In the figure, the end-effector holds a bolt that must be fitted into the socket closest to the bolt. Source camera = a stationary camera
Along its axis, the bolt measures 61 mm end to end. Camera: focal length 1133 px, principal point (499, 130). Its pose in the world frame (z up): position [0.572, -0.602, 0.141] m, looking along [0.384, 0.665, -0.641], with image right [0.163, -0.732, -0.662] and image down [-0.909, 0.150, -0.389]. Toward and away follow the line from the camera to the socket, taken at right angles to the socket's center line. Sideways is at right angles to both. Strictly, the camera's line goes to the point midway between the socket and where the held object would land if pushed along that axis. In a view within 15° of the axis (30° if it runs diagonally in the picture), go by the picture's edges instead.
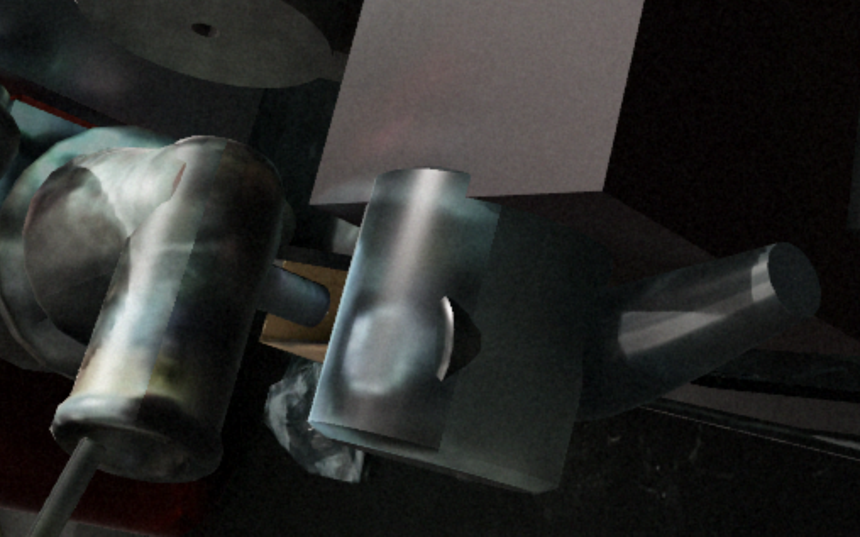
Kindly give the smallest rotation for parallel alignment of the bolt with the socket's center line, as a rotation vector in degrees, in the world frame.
[0, -10, 10]

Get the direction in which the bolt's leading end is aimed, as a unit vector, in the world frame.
[0.97, -0.16, -0.18]

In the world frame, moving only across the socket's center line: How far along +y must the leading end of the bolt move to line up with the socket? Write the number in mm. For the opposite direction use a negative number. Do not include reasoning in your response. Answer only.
+1

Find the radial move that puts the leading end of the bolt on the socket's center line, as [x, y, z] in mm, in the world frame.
[0.0, 1.1, 1.5]

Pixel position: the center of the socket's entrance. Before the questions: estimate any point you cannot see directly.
(205, 30)

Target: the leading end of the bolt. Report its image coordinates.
(95, 441)

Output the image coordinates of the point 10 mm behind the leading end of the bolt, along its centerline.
(60, 504)

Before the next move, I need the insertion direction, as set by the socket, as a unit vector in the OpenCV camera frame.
[0.16, -0.91, 0.39]

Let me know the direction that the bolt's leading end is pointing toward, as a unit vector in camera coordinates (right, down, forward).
[0.39, -0.84, 0.38]

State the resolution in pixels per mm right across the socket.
5.8

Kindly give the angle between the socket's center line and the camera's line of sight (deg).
66

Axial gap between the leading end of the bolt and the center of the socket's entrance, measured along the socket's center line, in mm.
72 mm

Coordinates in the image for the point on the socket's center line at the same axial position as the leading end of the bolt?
(83, 439)

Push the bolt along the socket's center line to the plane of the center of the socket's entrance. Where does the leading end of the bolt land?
(215, 32)

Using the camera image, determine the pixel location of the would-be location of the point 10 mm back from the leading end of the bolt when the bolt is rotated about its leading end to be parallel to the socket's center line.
(76, 509)
